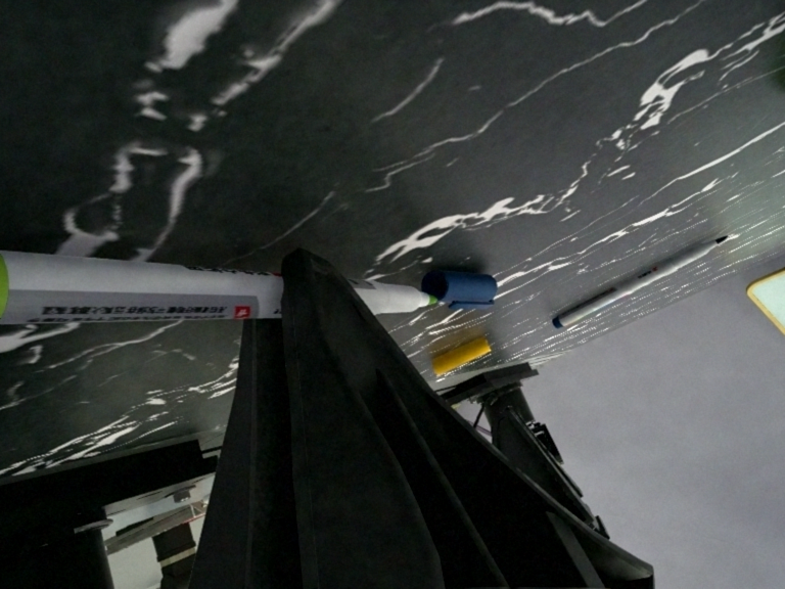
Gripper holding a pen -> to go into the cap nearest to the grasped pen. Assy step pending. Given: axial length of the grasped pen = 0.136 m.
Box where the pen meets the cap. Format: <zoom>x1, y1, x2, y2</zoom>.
<zoom>390, 230, 500, 340</zoom>
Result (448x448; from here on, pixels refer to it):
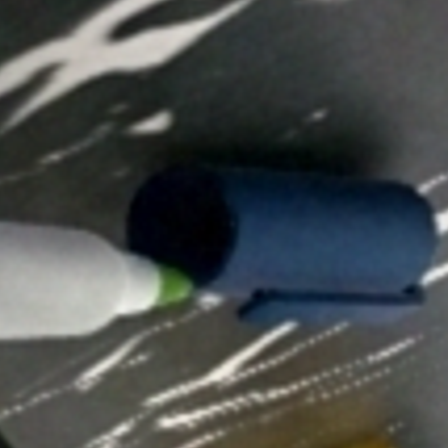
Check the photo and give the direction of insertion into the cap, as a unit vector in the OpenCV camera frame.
[0.56, 0.02, 0.83]
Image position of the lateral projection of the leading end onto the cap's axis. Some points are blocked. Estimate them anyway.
(167, 228)
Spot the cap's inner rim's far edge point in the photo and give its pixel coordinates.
(132, 227)
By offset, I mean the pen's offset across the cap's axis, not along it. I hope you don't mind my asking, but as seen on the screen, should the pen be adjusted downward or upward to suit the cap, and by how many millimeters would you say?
Upward, 4.7 mm
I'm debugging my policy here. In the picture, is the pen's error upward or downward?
Downward
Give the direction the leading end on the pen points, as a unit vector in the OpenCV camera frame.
[0.55, 0.02, 0.83]
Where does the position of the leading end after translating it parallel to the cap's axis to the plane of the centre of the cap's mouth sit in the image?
(199, 285)
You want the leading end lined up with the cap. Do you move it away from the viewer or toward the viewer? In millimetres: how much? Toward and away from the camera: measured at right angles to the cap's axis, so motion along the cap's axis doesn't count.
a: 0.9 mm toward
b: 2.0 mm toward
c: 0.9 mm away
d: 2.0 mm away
d
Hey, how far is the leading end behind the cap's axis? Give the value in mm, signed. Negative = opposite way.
-2.0
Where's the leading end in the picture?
(186, 285)
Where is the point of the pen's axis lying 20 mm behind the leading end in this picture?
(54, 282)
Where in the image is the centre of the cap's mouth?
(180, 228)
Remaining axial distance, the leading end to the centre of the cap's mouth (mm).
2.2 mm
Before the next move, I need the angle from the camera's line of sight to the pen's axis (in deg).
29°
